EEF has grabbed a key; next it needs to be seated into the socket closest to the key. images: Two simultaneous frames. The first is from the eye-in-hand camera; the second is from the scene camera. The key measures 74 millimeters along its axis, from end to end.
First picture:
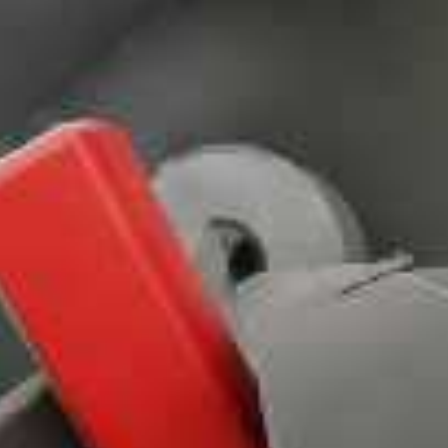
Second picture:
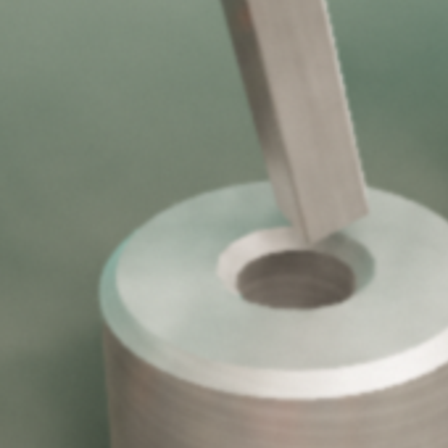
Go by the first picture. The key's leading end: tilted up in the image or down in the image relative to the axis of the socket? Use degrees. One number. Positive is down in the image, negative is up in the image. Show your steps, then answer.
Leading end at (198, 249)
50 mm back along its center line: (171, 327)
If it were straight, that would be at (48, 245)
The difference has a component of 81.5 px down in the image
At about 9.0 px/mm, that's 81.5 / 9.0 = 9.1 mm
Its rear end leans asin(9.1 / 50) = 10° that way, so its leading end points up in the image
Final answer: -10
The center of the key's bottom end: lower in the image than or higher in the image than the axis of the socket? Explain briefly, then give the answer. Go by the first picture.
Leading end at (198, 249), socket at (218, 266)
Gap along the axis ≈ 6.0 mm
Pushed straight in, it lands at (209, 249)
Its miss has a component of 17.4 px up in the image
Scale that way ≈ 5.68 px/mm
Offset = 17.4 / 5.68 = 3.1 mm
Final answer: Higher
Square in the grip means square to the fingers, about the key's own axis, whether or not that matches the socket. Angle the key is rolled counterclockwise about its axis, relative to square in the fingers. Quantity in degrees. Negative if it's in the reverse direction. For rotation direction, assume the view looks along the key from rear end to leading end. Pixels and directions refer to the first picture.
2
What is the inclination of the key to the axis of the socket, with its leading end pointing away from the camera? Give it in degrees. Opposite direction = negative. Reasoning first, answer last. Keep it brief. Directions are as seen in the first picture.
Leading end at (198, 249)
50 mm back along its center line: (171, 327)
If it were straight, that would be at (48, 245)
The difference has a component of 110.8 px toward the camera
At about 8.08 px/mm, that's 110.8 / 8.08 = 13.7 mm
Its rear end leans asin(13.7 / 50) = 16° that way, so its leading end points away from the camera
Final answer: 16
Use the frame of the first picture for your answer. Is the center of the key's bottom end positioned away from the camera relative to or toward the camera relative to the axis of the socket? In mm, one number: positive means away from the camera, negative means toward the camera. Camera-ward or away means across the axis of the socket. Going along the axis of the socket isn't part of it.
1.7
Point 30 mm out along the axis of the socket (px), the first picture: (152, 269)
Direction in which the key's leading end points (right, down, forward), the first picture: [0.05, -0.20, 0.98]
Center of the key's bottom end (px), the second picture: (323, 211)
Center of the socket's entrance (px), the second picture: (296, 266)
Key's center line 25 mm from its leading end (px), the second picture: (281, 37)
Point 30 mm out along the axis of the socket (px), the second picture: (295, 13)
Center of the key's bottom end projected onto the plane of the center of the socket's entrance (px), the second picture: (323, 258)
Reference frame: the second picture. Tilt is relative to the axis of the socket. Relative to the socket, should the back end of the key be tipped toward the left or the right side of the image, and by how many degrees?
Toward the right side, 10 degrees
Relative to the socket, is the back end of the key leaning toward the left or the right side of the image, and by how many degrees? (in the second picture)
Toward the left side, 10 degrees
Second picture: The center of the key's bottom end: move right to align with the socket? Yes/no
No
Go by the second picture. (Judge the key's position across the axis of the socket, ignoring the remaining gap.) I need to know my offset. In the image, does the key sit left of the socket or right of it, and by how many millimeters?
Right of it, 3.0 mm
